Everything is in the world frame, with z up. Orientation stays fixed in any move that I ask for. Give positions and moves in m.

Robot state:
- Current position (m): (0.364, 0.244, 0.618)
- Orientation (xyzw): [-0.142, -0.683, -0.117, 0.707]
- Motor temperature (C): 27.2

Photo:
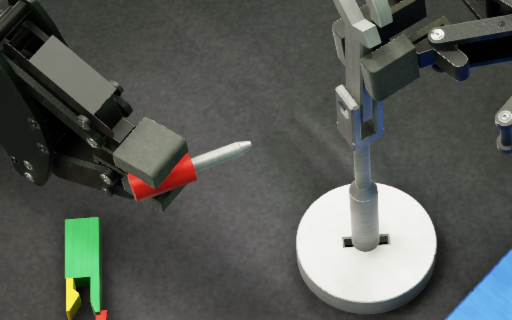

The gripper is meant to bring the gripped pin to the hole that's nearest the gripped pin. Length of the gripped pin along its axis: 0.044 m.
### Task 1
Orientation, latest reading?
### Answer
[-0.142, -0.683, -0.117, 0.707]

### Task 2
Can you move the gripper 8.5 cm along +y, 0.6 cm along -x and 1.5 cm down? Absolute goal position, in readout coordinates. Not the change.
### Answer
(0.358, 0.329, 0.603)
